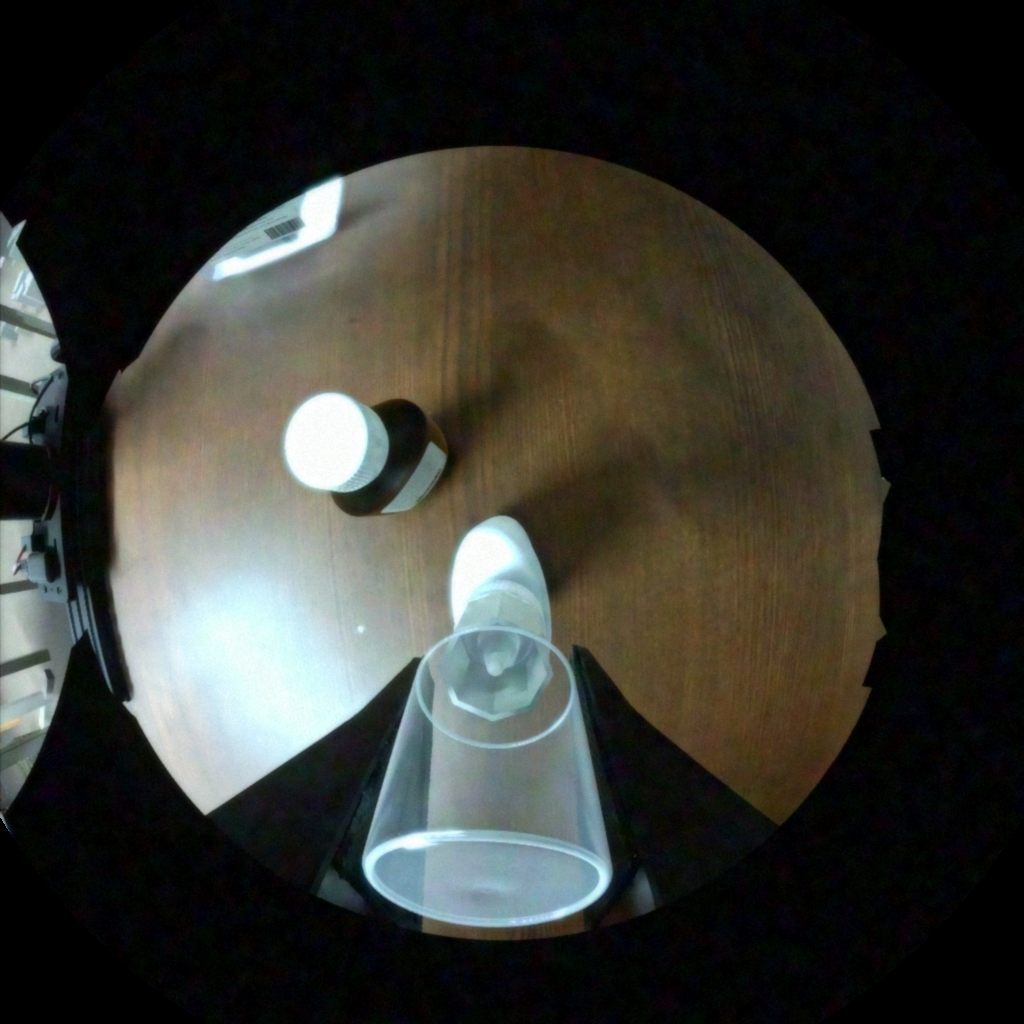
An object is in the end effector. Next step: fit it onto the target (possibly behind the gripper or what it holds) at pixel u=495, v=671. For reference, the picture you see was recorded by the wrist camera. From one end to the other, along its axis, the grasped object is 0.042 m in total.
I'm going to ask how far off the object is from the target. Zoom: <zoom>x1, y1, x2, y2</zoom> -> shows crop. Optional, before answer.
<zoom>260, 500, 680, 920</zoom>
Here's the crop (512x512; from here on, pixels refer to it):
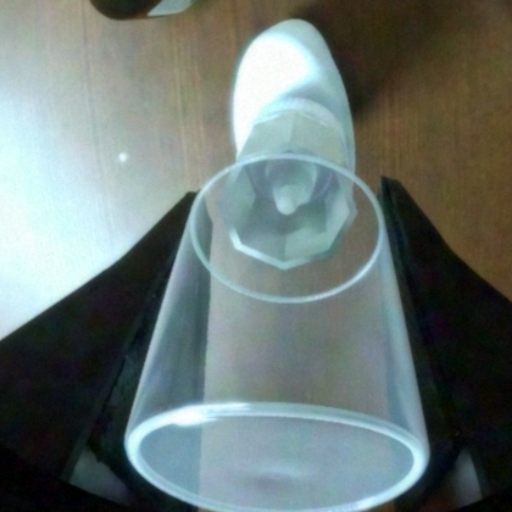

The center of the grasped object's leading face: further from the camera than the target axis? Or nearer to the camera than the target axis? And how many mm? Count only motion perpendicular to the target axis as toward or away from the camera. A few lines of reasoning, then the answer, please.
Leading end at (286, 234), target at (286, 208)
Gap along the axis ≈ 11.6 mm
Pushed straight on, it lands at (289, 207)
Its miss has a component of 2.1 px nearer to the camera
Scale that way ≈ 4.98 px/mm
Offset = 2.1 / 4.98 = 0.4 mm
Final answer: 0.4 mm nearer

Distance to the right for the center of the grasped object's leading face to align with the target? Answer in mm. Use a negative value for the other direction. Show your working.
Leading end at (286, 234), target at (286, 208)
Gap along the axis ≈ 11.6 mm
Pushed straight on, it lands at (289, 207)
Its miss has a component of 3.1 px to the right
Scale that way ≈ 5.56 px/mm
Offset = 3.1 / 5.56 = 0.6 mm
Final answer: -0.6

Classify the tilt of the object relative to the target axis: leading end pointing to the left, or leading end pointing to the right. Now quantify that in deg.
2° left

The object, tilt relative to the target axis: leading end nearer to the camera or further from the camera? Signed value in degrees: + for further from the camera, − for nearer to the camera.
-13

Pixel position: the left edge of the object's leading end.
(189, 223)

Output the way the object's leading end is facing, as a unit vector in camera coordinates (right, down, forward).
[-0.01, -0.24, 0.97]

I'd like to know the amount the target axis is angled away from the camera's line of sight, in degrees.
23

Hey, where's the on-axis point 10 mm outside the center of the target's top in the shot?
(283, 232)

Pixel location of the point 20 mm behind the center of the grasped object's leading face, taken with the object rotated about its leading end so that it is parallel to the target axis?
(279, 303)

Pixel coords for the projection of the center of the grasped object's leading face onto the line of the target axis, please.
(283, 236)

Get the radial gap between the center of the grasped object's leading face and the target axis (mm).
0.7
